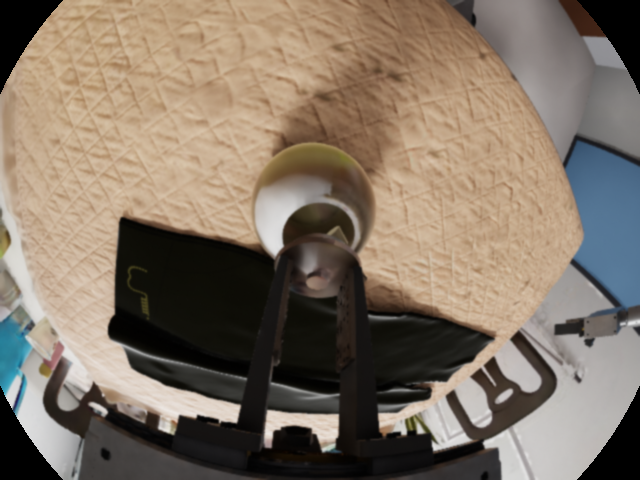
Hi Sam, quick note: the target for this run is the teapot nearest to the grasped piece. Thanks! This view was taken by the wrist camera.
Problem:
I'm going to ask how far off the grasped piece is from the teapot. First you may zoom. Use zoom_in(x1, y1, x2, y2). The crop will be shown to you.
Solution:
zoom_in(220, 180, 400, 360)
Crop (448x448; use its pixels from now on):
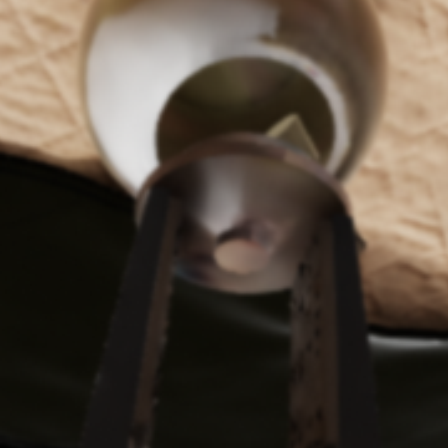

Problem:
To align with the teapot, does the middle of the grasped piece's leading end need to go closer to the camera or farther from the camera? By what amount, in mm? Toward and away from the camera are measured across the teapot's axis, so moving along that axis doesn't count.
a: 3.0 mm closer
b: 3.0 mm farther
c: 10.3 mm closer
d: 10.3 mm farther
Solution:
c

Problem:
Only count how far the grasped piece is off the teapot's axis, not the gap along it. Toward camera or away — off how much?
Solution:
10.3 mm away from the camera.

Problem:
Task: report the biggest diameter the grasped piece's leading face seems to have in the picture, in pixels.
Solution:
160

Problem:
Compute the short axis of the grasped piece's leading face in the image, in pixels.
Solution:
110

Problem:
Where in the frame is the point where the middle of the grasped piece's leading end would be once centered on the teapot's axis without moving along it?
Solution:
x=248, y=152

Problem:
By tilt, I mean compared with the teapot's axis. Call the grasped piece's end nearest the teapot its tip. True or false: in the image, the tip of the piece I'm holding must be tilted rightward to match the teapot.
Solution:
False

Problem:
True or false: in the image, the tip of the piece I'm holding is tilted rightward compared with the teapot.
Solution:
True

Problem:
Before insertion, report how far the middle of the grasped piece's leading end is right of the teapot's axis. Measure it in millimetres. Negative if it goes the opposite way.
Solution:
-2.1

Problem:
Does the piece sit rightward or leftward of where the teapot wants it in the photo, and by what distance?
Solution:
Leftward, 2.1 mm

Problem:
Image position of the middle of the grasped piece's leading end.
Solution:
x=245, y=193

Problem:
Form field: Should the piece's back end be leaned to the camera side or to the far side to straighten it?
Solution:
The back end should be leaned 11.1° to the camera side.

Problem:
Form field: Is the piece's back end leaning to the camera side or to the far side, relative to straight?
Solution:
The back end leans 11.1° to the far side.

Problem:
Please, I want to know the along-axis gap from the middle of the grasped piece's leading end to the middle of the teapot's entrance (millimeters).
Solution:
4.6

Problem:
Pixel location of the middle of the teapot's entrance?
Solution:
x=246, y=141

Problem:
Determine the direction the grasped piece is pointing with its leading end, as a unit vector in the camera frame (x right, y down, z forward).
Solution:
[0.04, -0.67, 0.74]

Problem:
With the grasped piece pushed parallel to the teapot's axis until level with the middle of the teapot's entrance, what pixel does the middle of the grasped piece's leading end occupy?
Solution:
x=243, y=182
